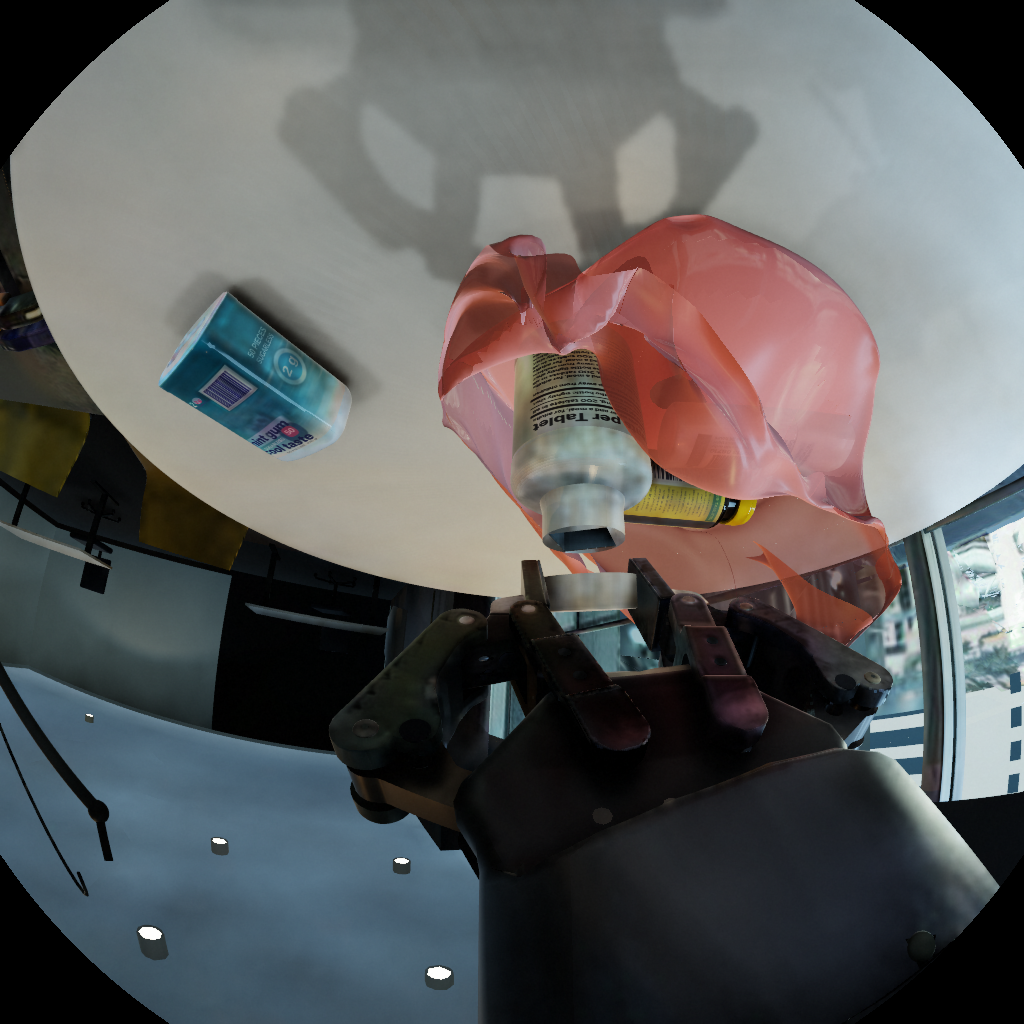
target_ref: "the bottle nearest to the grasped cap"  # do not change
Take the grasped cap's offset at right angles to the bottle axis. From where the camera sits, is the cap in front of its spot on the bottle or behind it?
behind
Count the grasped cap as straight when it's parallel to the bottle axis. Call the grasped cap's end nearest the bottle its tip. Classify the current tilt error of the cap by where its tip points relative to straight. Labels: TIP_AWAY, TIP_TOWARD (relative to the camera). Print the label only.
TIP_TOWARD
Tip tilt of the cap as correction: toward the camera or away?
As correction, the tip should be tilted 10° away from the camera.
